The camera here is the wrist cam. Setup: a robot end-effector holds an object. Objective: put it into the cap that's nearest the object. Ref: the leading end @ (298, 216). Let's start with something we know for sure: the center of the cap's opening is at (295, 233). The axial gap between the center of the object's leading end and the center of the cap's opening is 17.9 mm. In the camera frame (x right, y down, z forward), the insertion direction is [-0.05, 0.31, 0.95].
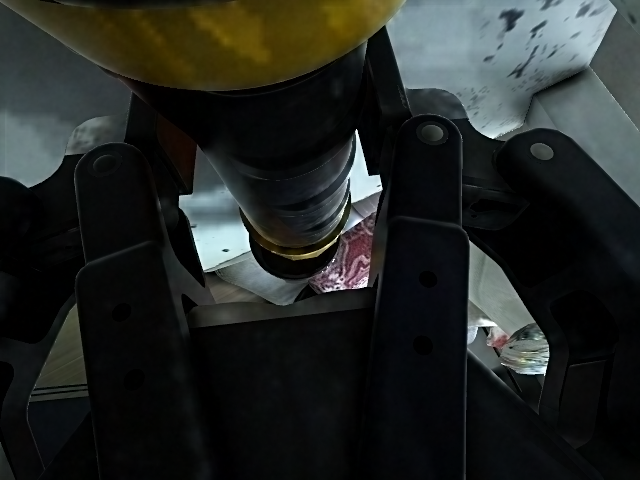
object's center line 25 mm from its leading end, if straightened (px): (298, 196)
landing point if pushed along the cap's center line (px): (299, 228)
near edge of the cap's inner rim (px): (296, 275)
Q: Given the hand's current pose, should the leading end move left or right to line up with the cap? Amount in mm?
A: 2 mm left
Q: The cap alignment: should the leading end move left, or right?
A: left
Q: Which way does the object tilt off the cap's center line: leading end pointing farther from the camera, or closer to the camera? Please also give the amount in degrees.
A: 5° farther
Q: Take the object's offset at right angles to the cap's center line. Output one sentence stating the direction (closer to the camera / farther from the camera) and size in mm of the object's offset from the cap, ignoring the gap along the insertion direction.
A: The object is 3 mm farther from the camera.
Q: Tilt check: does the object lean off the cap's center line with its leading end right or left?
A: right
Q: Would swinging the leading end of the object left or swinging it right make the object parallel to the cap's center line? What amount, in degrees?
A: 4° left
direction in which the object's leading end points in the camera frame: [0.01, 0.22, 0.97]
